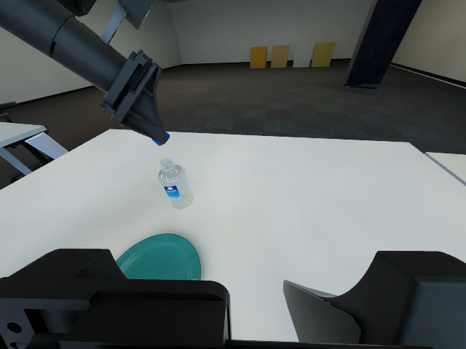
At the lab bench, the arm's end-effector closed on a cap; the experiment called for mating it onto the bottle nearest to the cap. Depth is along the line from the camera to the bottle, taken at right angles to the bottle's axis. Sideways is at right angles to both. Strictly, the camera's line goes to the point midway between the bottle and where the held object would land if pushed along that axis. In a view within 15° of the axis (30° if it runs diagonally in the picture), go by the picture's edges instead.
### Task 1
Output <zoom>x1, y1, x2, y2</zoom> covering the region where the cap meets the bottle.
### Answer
<zoom>120, 90, 220, 190</zoom>
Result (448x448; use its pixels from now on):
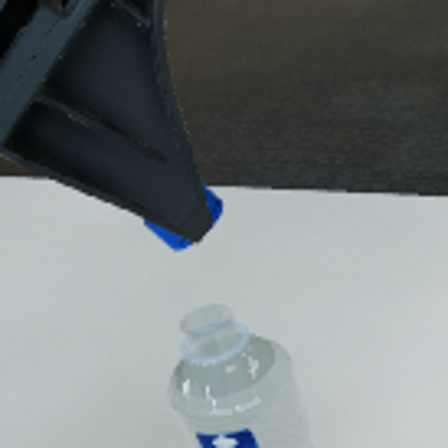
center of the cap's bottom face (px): [197, 225]
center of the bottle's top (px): [206, 319]
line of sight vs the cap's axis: 71 degrees
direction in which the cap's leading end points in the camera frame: [0.46, 0.54, 0.70]
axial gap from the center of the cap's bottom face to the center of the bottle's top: 42.3 mm
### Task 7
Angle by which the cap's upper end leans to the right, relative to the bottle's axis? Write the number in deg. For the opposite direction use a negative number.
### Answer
-26
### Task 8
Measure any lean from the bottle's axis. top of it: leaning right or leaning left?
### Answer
left
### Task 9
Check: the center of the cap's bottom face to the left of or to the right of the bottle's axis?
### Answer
right
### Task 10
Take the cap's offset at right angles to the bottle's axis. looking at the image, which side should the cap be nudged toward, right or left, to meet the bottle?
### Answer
left
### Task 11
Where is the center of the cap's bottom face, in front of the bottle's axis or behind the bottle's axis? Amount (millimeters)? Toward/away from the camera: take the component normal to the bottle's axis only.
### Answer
Can't tell exactly from this view: probably between 1.0 mm in front and 12.0 mm behind. I'd look again from closer, or from another side.
